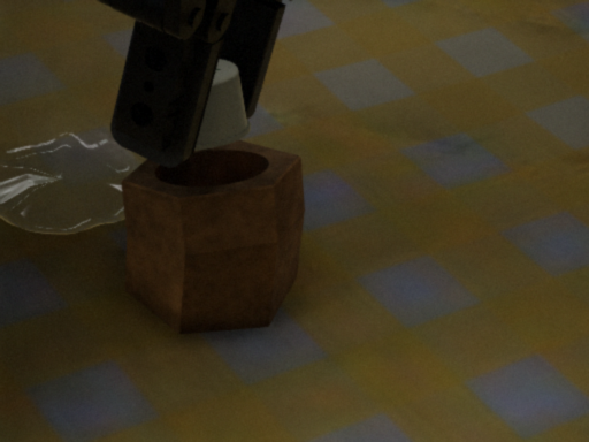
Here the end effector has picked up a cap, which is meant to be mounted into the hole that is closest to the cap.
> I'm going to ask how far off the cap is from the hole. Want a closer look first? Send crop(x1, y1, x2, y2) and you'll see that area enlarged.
crop(60, 50, 360, 350)
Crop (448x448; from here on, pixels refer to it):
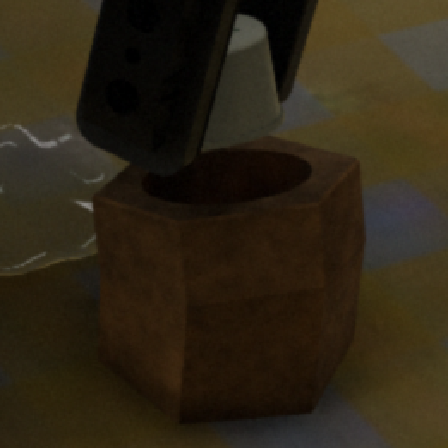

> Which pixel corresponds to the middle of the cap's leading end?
[199, 126]

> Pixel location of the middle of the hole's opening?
[226, 176]

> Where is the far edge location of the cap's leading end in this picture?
[197, 102]

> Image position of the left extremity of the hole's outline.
[141, 184]

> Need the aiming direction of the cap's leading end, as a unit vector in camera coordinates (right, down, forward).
[0.09, 0.94, 0.33]

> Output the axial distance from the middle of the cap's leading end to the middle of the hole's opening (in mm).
15 mm

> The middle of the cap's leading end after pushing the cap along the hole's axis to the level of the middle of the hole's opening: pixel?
[206, 206]

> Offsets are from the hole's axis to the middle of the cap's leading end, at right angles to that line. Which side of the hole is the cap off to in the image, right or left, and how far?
Left, 4 mm

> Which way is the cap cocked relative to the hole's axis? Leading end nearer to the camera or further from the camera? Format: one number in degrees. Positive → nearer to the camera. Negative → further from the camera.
0

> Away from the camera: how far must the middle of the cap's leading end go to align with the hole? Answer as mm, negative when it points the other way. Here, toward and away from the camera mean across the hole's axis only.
17
